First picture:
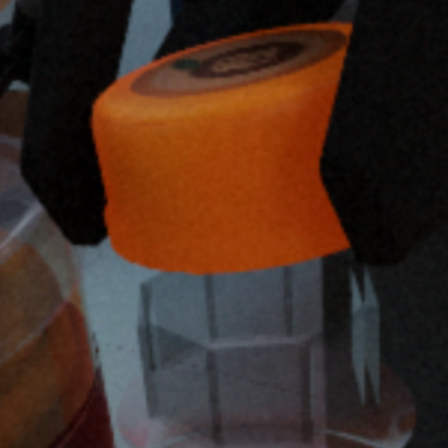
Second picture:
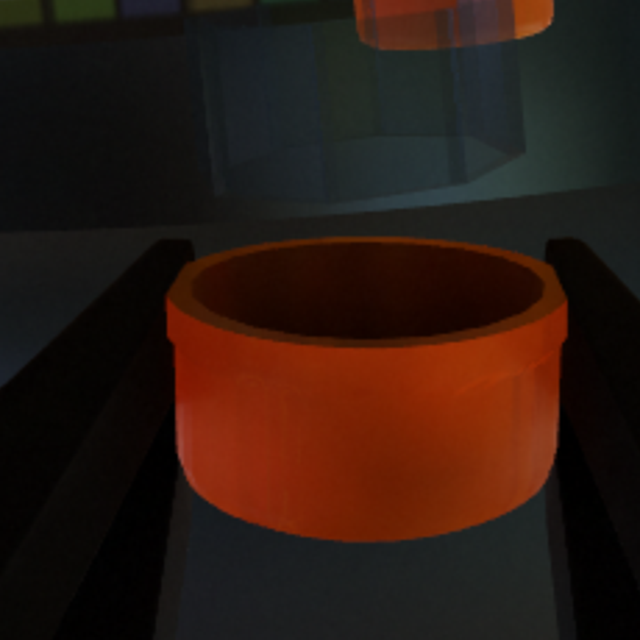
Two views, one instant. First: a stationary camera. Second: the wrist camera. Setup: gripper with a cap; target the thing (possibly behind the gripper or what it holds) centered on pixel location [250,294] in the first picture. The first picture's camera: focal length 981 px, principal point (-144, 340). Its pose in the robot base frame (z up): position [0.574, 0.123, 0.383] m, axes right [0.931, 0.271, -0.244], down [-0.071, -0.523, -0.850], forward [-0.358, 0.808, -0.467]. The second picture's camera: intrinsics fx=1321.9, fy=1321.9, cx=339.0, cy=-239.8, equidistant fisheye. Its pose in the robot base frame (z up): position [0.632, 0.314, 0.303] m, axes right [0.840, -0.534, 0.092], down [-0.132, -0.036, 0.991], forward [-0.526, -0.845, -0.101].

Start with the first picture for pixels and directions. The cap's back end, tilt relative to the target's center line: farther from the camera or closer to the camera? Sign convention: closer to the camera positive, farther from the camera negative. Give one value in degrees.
-3.4

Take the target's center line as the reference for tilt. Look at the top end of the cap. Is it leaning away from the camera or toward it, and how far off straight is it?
Away from the camera, 3.4 degrees

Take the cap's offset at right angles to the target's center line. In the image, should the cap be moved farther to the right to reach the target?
No

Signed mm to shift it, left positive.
1.1 mm

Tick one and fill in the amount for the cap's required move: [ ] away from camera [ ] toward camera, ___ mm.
Toward camera, 2.3 mm

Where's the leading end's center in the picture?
(256, 209)

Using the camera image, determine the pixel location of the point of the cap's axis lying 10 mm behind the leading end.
(243, 122)

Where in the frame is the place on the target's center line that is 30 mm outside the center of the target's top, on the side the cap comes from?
(233, 28)

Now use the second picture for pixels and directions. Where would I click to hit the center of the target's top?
(359, 164)

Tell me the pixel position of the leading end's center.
(367, 284)

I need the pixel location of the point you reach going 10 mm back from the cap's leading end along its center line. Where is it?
(367, 401)

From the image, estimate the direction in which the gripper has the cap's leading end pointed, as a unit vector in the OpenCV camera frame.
[0.00, -0.99, 0.11]

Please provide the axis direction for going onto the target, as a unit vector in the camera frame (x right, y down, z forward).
[-0.09, -0.99, 0.10]

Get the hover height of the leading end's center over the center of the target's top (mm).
9.3

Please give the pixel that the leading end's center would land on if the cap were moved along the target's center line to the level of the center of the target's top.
(356, 171)

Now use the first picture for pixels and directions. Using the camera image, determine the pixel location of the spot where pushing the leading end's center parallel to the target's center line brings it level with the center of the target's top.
(260, 284)
